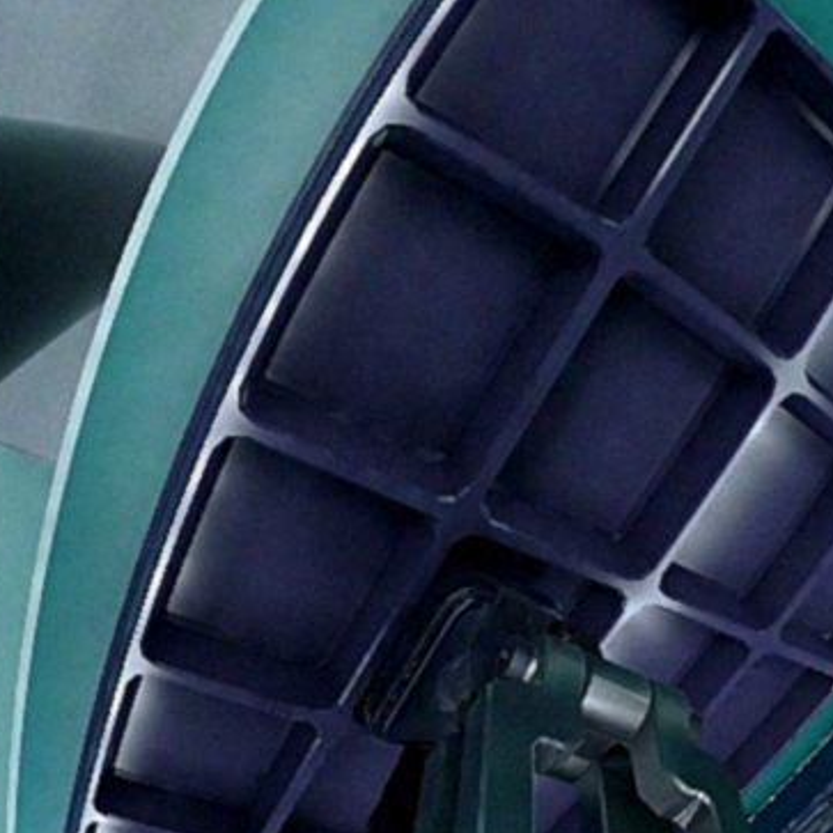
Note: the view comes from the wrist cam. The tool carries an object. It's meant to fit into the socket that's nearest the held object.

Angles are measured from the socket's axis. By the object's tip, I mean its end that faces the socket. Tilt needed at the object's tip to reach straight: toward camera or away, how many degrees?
Away, 3°
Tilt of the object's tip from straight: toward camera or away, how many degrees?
Toward, 3°
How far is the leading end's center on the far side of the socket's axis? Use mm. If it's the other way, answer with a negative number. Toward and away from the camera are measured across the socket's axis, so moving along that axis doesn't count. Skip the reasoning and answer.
-10
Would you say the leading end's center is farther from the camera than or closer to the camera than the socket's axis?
Closer
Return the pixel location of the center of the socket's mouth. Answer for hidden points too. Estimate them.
(489, 662)
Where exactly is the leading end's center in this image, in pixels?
(460, 660)
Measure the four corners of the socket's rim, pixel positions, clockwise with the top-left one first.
(463, 527), (634, 596), (508, 760), (344, 721)
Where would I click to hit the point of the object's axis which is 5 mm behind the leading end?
(467, 672)
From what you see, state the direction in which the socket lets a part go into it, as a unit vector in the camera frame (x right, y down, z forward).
[-0.24, -0.47, 0.85]
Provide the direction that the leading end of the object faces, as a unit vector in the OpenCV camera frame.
[-0.36, -0.47, 0.81]
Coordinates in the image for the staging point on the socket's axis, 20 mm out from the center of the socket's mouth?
(508, 712)
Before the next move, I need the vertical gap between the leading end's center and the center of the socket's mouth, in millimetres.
7 mm
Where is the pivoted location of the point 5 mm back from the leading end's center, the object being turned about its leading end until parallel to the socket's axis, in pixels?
(464, 672)
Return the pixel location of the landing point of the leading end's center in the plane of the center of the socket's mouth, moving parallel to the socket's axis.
(455, 644)
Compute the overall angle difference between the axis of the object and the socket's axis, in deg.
8°
